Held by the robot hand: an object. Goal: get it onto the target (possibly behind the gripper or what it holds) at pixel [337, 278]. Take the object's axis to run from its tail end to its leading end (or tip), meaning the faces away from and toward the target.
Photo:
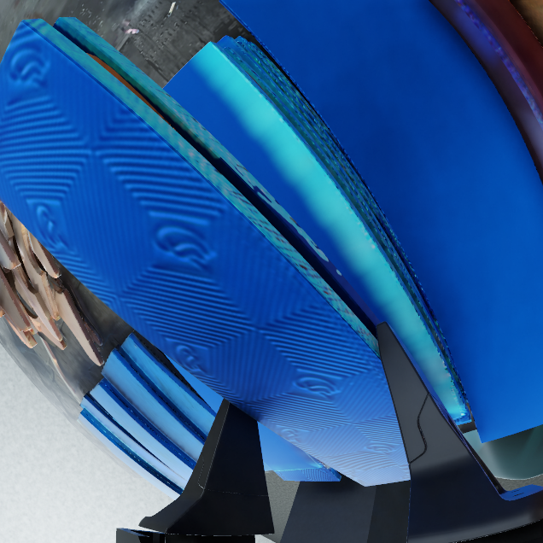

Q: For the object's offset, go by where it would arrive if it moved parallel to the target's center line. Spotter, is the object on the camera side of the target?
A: No

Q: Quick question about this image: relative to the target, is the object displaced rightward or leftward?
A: It's displaced leftward.

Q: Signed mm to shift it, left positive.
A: -5.2 mm

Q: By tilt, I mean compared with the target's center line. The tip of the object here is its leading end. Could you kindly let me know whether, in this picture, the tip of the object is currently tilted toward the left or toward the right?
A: The tip is tilted toward the left.

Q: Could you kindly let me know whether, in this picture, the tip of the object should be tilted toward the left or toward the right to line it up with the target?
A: The tip should be tilted toward the right.

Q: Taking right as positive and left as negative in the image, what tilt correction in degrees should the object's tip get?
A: 12°

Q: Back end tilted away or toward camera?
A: away

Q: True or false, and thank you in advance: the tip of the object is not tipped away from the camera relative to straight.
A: True
